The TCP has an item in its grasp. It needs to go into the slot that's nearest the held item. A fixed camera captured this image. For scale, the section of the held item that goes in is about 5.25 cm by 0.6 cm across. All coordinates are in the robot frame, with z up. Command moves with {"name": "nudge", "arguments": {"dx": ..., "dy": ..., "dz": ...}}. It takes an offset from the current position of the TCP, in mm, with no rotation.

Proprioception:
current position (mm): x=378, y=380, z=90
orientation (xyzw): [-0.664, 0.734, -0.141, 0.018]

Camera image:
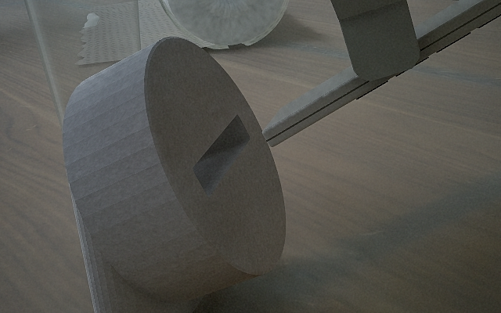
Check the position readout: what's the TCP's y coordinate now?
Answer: 380 mm

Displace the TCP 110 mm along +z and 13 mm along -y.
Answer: {"name": "nudge", "arguments": {"dx": 0, "dy": -13, "dz": 110}}
